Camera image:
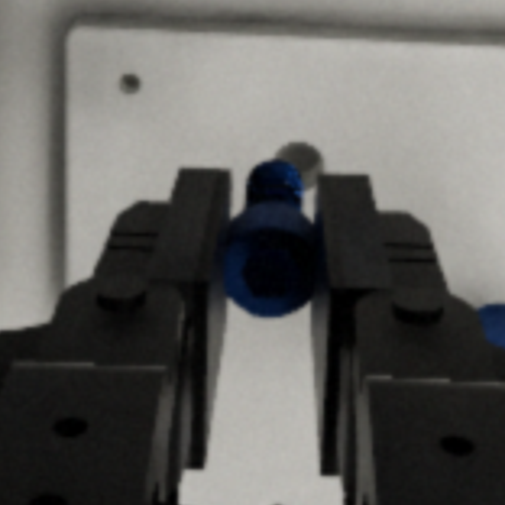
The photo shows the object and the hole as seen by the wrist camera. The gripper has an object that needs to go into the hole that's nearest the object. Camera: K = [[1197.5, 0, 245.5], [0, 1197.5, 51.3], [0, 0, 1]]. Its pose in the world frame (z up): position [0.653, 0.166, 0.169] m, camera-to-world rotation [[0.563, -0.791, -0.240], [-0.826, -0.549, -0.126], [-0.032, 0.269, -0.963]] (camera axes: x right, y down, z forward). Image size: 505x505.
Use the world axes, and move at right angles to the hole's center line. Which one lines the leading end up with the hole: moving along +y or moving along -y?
-y
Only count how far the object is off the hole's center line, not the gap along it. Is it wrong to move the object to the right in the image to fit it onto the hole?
No
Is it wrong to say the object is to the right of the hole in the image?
Yes
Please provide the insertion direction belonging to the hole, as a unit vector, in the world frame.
[0.00, 0.00, -1.00]
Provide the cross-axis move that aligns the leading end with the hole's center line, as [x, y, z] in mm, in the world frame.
[-4.3, -7.5, 0.0]
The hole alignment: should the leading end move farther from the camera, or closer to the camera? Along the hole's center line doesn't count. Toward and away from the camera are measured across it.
farther
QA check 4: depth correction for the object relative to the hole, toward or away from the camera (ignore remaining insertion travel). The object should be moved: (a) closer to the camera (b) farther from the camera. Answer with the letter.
b
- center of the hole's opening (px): (297, 167)
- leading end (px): (274, 184)
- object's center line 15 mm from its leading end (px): (272, 228)
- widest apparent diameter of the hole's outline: 52 px
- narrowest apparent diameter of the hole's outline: 48 px
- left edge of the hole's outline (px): (271, 167)
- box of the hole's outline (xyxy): [271, 143, 323, 191]
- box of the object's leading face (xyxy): [246, 158, 302, 210]
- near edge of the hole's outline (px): (297, 143)
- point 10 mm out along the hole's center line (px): (298, 189)
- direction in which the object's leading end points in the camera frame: [0.04, -0.29, 0.96]
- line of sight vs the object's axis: 23°
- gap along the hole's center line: 27.2 mm
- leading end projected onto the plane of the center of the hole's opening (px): (276, 124)
